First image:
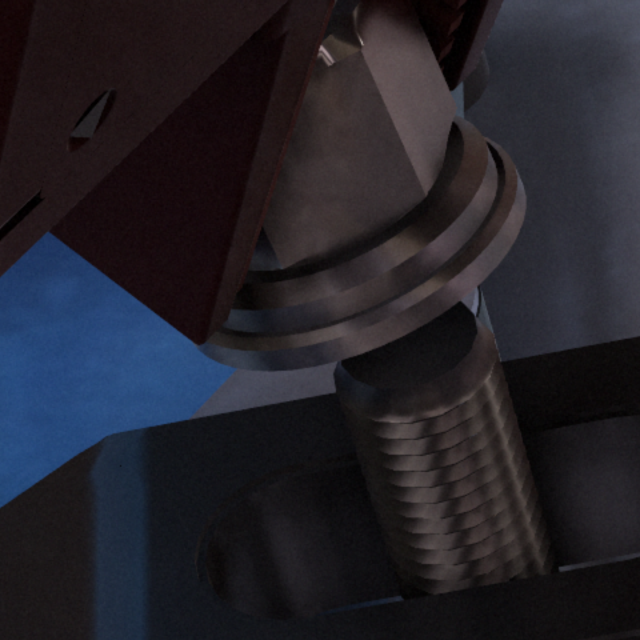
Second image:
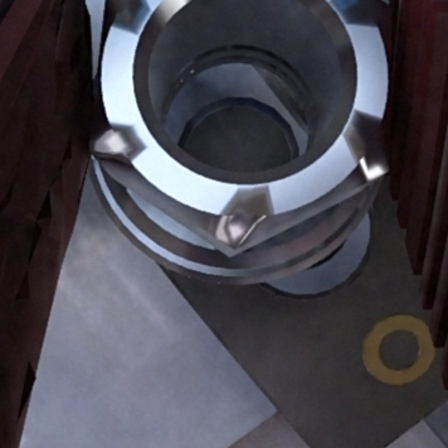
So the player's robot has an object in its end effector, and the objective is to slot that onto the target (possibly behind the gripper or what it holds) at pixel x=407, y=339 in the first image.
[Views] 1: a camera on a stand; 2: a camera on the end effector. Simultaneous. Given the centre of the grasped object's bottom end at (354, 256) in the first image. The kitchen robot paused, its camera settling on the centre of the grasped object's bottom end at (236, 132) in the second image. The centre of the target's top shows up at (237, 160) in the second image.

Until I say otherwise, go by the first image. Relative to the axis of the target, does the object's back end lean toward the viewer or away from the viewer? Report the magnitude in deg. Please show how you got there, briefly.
If it were straight, the object would be seen about 51° from end-on
It's seen about 61° from end-on
Its back end leans 61 - 51 = 10° away from the viewer, so its leading end points toward the viewer
Answer: away, 10 degrees

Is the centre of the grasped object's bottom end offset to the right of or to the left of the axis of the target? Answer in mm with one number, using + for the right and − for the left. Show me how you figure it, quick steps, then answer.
Leading end at (354, 256), target at (407, 339)
Gap along the axis ≈ 8.8 mm
Pushed straight on, it lands at (376, 330)
Its miss has a component of 26.8 px to the left
Scale that way ≈ 11.3 px/mm
Offset = 26.8 / 11.3 = 2.4 mm
Answer: -2.4

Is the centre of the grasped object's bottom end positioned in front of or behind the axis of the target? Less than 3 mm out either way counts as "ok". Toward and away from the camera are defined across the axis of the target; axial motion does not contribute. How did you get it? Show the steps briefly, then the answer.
Leading end at (354, 256), target at (407, 339)
Gap along the axis ≈ 8.8 mm
Pushed straight on, it lands at (376, 330)
Its miss has a component of 18.0 px away from the viewer
Scale that way ≈ 7.36 px/mm
Offset = 18.0 / 7.36 = 2.4 mm
Answer: ok

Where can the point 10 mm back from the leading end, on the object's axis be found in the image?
(311, 163)

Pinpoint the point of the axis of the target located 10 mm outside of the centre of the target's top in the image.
(382, 255)

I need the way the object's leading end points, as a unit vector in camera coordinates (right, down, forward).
[0.33, 0.75, 0.58]

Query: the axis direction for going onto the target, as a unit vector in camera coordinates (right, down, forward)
[0.18, 0.68, 0.71]

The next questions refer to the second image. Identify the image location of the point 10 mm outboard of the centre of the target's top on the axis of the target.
(237, 165)

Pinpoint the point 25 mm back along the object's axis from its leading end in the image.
(245, 71)

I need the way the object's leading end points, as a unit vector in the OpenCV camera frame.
[-0.01, 0.26, 0.97]

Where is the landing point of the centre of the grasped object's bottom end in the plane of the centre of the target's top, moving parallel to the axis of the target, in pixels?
(236, 130)
